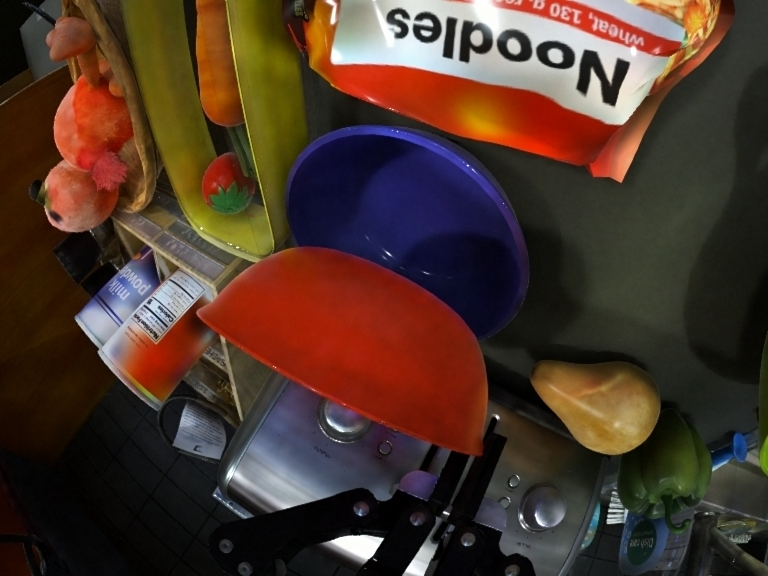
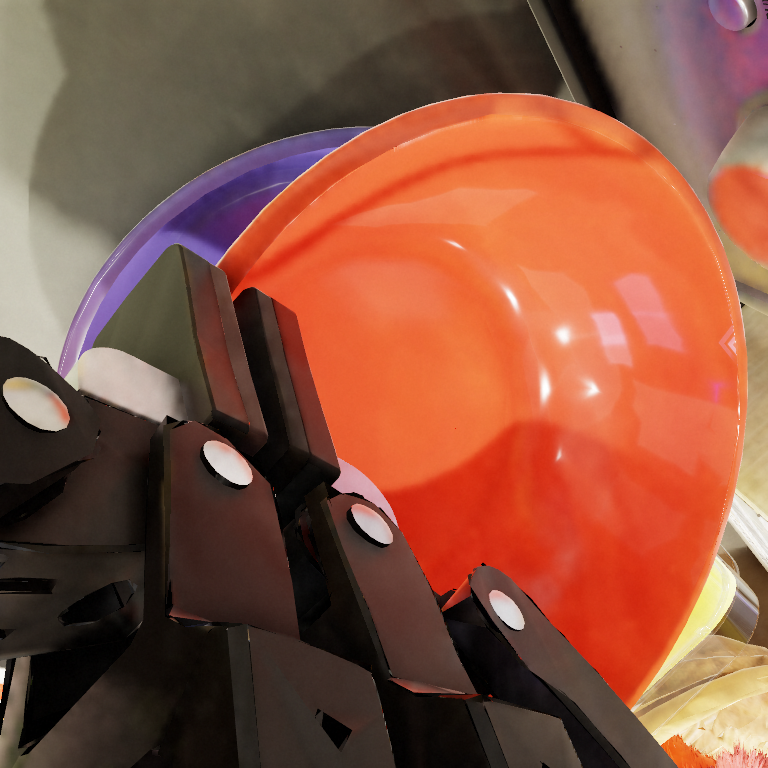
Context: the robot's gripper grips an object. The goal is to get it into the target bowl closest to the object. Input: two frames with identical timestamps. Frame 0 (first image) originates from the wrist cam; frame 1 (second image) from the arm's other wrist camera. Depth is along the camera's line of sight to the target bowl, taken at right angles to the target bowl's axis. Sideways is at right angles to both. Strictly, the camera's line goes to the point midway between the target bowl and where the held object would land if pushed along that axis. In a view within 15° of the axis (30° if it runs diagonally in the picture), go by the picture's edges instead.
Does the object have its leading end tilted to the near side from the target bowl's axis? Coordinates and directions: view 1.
Yes
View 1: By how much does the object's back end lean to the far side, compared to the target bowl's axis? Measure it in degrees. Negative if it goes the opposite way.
19
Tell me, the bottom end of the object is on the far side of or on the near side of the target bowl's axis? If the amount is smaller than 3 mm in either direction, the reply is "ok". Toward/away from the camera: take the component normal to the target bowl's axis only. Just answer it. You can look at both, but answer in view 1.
ok
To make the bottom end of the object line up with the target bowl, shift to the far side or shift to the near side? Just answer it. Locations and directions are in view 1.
Near side
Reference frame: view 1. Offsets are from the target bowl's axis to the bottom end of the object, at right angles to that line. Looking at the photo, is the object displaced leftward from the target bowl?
No
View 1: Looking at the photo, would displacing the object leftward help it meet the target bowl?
Yes
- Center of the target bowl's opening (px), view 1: (390, 258)
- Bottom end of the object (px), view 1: (382, 298)
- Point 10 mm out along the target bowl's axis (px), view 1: (381, 270)
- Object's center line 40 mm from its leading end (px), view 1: (344, 374)
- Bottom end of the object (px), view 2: (370, 435)
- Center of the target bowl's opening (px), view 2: (350, 408)
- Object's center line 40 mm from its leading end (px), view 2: (483, 491)
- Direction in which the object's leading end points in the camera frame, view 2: [-0.55, -0.21, 0.81]
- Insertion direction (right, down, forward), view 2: [-0.34, -0.50, 0.80]
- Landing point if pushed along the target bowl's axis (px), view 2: (340, 384)
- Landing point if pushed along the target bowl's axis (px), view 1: (402, 267)
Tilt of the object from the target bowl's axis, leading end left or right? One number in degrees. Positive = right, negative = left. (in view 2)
-19
